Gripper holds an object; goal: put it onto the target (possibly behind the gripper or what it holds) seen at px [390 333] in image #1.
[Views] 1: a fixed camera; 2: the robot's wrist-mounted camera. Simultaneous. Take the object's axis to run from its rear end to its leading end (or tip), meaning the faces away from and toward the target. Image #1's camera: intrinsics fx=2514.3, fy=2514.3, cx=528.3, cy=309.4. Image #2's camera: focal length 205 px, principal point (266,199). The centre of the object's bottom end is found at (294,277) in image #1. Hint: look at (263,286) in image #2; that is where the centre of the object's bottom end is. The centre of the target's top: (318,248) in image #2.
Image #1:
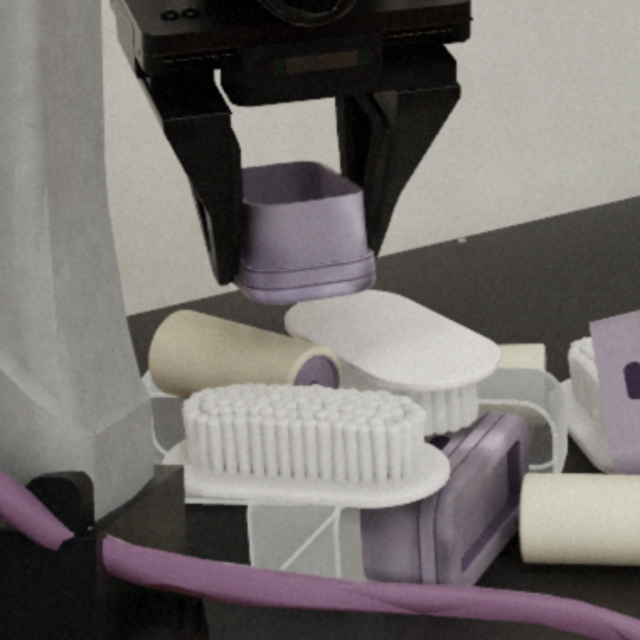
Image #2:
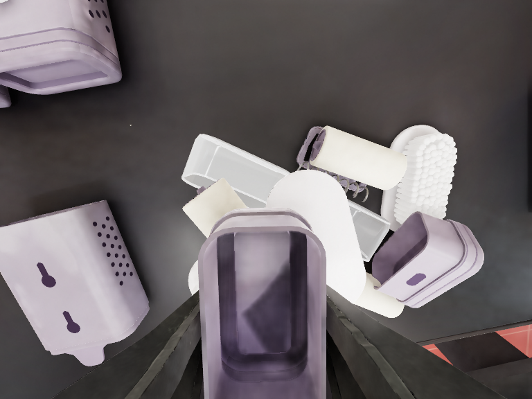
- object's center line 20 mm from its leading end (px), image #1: (288,218)
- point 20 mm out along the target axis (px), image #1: (387,278)
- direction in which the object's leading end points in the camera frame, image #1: [0.07, 0.97, 0.24]
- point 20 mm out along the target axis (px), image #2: (329,266)
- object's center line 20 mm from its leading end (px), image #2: (263,314)
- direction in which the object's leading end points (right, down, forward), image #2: [-0.03, -0.08, 1.00]
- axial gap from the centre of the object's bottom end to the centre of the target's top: 27.0 mm
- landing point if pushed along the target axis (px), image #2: (262,257)
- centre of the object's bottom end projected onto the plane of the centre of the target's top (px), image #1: (299,353)

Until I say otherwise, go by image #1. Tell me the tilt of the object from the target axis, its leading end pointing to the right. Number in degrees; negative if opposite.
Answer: 1

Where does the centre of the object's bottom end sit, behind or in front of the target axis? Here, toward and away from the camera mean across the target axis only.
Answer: in front

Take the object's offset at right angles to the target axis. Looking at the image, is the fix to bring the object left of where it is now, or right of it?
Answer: The fix is to bring it right.

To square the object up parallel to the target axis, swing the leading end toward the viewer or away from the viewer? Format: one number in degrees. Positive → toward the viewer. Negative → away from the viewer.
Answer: -8
